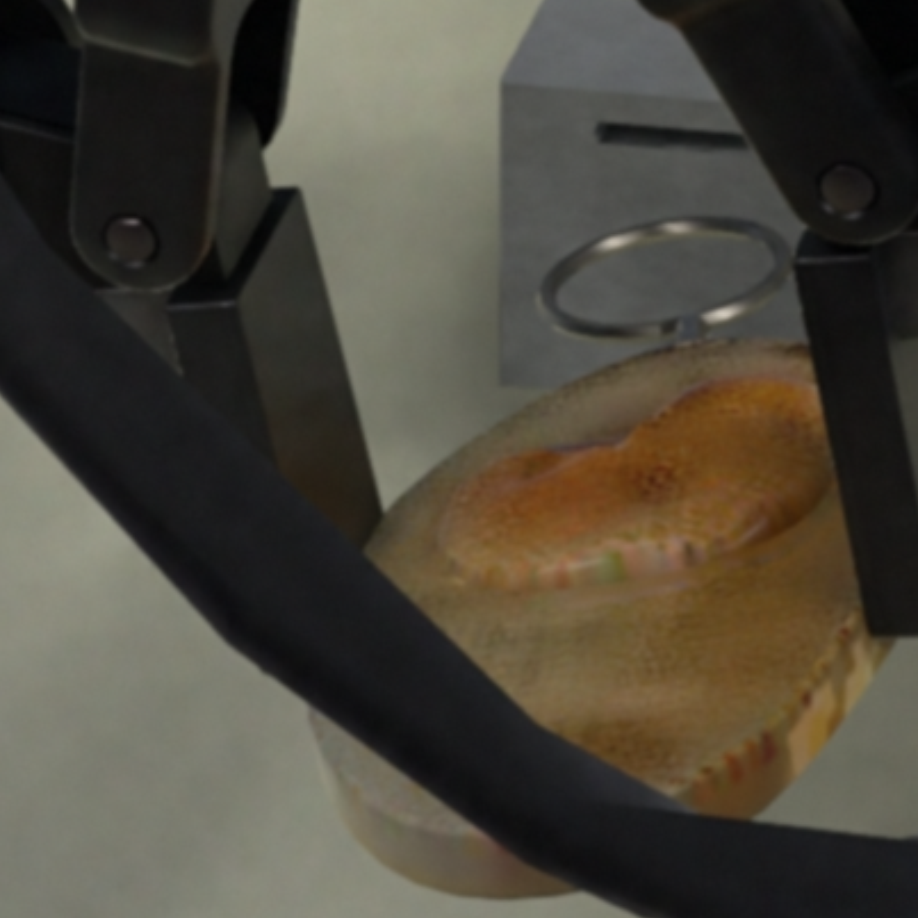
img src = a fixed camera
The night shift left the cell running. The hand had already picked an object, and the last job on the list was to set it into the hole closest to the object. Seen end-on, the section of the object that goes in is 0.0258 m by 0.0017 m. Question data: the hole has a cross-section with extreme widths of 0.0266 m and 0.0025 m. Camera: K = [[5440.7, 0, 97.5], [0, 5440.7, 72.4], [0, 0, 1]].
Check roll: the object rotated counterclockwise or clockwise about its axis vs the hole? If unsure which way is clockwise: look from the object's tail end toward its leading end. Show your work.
Across its leading end, its midline runs from (631, 228) to (742, 218)
Matched to the hole, that would run from (630, 218) to (743, 228)
So it's rolled about 11° counterclockwise
=> counterclockwise
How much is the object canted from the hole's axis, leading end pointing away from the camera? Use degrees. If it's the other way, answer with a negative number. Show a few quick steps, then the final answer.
Leading end at (686, 223)
50 mm back along its center line: (596, 452)
If it were straight, that would be at (591, 441)
The difference has a component of 8.3 px away from the camera
At about 9.42 px/mm, that's 8.3 / 9.42 = 0.9 mm
Its tail end leans asin(0.9 / 50) = 1° that way, so its leading end points towards the camera
=> -1
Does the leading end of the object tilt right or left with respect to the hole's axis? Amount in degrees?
1° left
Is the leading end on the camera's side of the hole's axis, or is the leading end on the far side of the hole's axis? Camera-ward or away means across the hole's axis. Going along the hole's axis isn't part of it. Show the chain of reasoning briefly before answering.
Leading end at (686, 223), hole at (720, 143)
Gap along the axis ≈ 13.1 mm
Pushed straight in, it lands at (709, 171)
Its miss has a component of 30.8 px away from the camera
Scale that way ≈ 8.75 px/mm
Offset = 30.8 / 8.75 = 3.5 mm
=> far side
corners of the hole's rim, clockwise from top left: (593, 120), (849, 143), (848, 165), (593, 142)
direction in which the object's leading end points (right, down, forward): [0.26, -0.40, 0.88]
